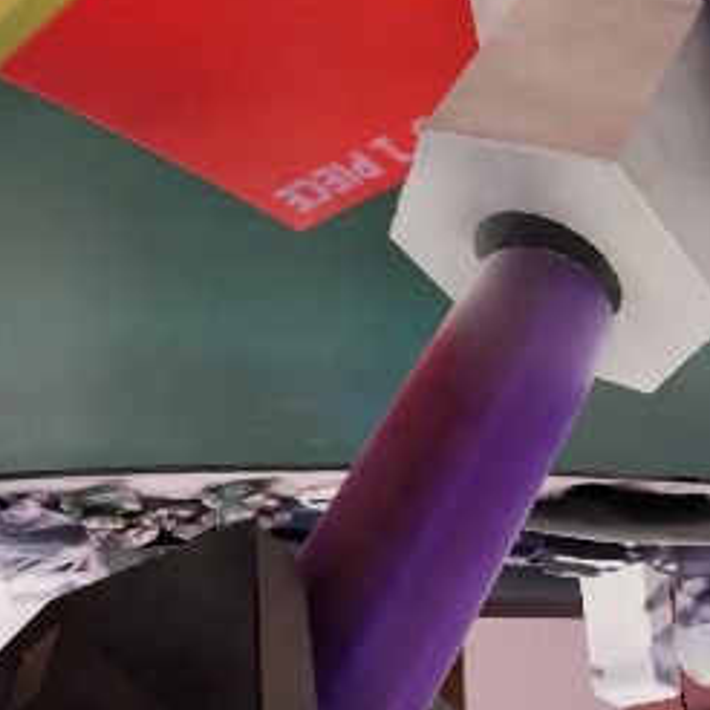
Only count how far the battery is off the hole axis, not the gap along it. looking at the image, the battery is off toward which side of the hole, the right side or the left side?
the right side
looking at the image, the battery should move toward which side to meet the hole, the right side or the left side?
the left side
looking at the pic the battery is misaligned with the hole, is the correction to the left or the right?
to the left
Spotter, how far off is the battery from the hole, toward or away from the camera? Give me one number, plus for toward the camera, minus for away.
-1.8 mm
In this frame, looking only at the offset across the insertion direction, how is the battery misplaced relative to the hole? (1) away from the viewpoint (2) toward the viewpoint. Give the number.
1
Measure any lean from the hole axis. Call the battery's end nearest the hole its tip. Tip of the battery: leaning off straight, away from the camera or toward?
Away
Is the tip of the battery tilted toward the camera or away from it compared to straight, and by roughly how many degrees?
Away from the camera, 12°
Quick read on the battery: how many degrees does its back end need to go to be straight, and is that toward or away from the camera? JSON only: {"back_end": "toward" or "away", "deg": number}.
{"back_end": "away", "deg": 12}
